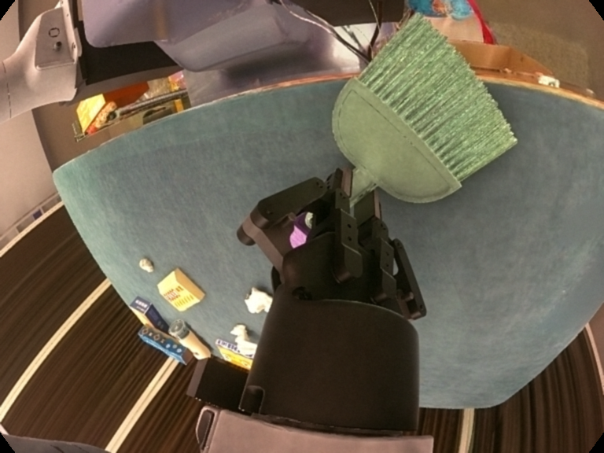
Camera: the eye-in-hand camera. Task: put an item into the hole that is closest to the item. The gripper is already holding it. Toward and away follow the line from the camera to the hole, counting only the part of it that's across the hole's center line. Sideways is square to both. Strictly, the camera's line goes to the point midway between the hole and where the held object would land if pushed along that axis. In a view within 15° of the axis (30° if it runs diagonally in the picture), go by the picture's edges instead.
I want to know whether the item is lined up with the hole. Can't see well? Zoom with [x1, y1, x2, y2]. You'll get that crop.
[260, 180, 360, 280]
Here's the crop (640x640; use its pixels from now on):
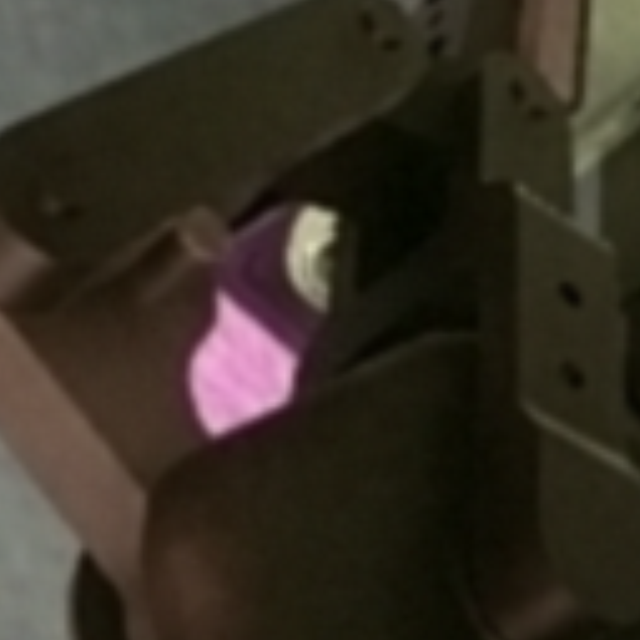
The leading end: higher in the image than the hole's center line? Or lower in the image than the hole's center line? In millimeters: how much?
higher, 0.4 mm
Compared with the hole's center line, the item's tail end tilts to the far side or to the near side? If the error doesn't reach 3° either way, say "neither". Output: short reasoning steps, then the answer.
Leading end at (317, 291)
50 mm back along its center line: (542, 100)
If it were straight, that would be at (542, 94)
The difference has a component of 3.3 px to the near side
At about 3.51 px/mm, that's 3.3 / 3.51 = 0.9 mm
Its tail end leans asin(0.9 / 50) = 1° that way, so its leading end points to the far side
So: neither
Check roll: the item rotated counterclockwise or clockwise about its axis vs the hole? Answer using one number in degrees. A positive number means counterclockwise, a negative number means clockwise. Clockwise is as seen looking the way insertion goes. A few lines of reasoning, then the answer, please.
Across its leading end, its midline runs from (289, 273) to (345, 310)
Matched to the hole, that would run from (291, 268) to (343, 314)
So it's rolled about 12° counterclockwise
So: 12
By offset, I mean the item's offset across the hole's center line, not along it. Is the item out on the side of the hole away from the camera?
Yes
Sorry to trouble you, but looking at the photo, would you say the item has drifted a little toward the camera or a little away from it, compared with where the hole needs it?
away
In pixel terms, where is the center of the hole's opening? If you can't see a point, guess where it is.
(300, 310)
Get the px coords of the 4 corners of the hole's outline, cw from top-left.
(254, 249), (361, 343), (346, 372), (236, 276)
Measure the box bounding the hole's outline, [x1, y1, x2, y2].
[236, 249, 361, 372]
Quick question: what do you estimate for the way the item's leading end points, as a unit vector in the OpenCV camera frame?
[-0.57, 0.50, 0.65]
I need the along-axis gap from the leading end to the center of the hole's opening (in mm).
0.8 mm
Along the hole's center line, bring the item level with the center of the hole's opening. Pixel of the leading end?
(314, 294)
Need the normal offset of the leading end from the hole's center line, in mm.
5.1 mm
